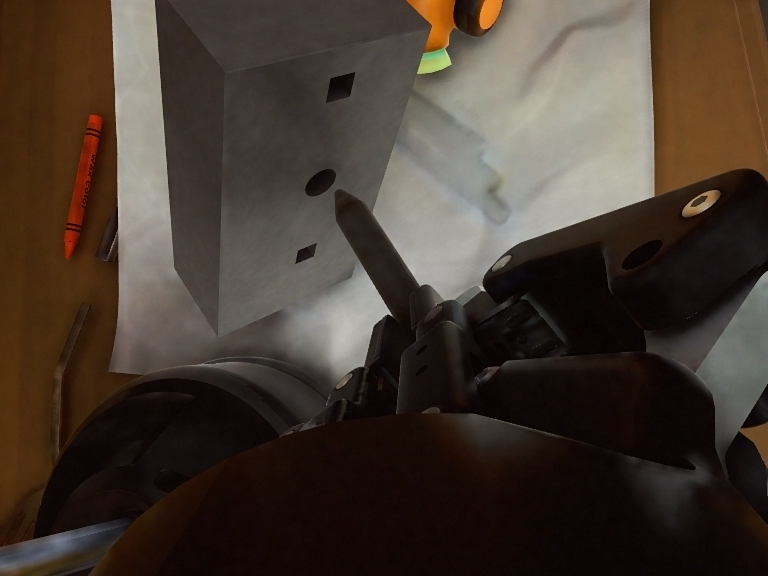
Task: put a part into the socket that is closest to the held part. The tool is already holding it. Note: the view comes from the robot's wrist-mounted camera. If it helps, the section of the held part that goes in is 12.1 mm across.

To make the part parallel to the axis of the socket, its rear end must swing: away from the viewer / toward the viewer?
away
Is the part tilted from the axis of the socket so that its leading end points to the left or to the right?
right
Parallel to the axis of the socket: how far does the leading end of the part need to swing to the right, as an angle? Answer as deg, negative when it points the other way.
-5
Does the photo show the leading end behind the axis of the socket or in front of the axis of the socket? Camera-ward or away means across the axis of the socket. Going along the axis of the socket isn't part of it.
in front
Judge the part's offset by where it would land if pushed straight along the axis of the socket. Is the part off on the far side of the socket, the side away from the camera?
No
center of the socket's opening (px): (320, 182)
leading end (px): (338, 191)
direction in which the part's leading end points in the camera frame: [-0.43, -0.71, 0.56]
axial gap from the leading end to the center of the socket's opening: 9 mm
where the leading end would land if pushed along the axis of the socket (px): (325, 175)
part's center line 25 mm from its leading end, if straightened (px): (378, 241)
